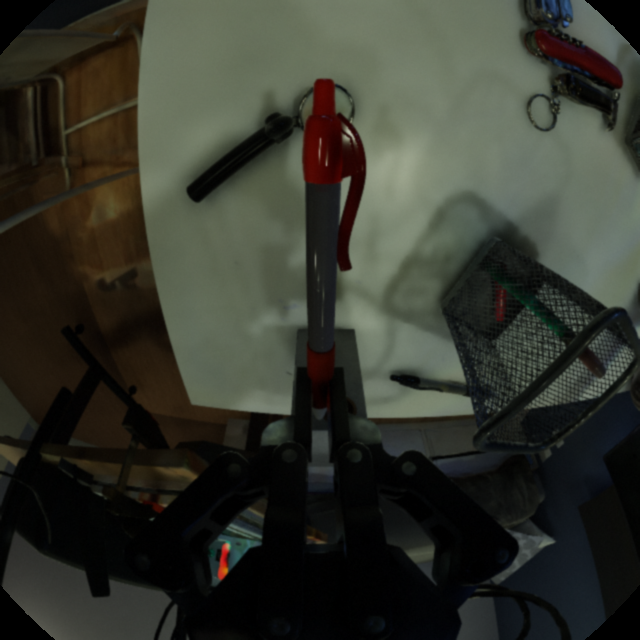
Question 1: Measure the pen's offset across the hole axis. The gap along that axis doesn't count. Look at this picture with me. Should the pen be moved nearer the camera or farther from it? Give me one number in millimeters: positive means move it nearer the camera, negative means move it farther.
-9 mm
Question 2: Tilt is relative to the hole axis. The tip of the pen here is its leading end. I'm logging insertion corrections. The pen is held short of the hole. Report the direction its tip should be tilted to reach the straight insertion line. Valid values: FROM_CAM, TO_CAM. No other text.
TO_CAM
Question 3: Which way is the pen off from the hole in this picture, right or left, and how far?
Left, 10 mm
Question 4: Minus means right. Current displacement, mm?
10 mm
